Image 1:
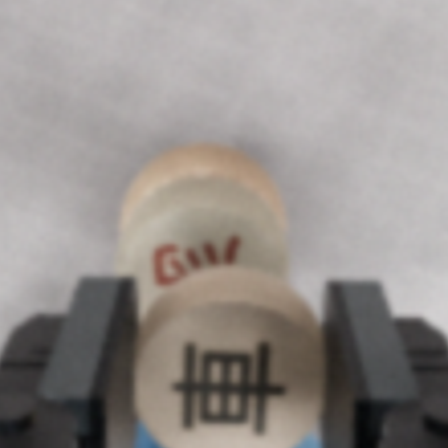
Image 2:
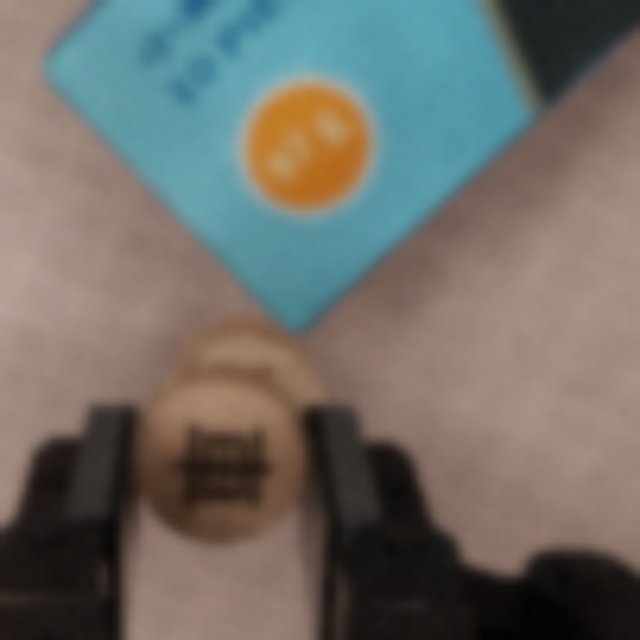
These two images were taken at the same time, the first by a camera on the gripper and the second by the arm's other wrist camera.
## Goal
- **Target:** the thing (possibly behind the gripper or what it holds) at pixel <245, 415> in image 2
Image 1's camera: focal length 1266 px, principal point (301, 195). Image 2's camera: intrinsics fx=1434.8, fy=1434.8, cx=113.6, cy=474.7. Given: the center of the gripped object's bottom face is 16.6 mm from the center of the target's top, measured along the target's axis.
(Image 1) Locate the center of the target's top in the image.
(202, 282)

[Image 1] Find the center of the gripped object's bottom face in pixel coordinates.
(230, 348)

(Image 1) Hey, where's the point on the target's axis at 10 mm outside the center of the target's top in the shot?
(201, 320)

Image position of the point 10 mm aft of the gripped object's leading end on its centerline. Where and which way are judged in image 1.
(229, 386)

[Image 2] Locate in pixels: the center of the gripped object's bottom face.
(219, 440)

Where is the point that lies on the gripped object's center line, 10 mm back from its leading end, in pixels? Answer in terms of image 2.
(220, 466)

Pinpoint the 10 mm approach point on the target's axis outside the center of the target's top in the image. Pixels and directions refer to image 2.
(245, 431)

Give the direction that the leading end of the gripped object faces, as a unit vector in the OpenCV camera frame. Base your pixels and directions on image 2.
[0.06, -0.37, 0.93]

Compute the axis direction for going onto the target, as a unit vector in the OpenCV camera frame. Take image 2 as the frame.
[0.08, -0.28, 0.96]

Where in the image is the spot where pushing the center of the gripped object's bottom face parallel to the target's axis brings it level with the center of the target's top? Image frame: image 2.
(220, 413)

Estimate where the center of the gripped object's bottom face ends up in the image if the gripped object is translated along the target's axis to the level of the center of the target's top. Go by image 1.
(229, 284)

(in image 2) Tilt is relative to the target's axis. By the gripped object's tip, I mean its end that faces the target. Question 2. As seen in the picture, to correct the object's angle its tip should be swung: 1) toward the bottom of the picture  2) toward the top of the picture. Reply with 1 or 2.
1

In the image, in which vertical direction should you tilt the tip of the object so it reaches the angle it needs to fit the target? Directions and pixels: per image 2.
Down

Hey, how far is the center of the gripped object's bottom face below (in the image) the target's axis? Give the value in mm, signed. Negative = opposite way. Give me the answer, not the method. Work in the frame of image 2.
-0.2

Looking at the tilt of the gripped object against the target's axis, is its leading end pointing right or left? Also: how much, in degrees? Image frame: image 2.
1 deg left
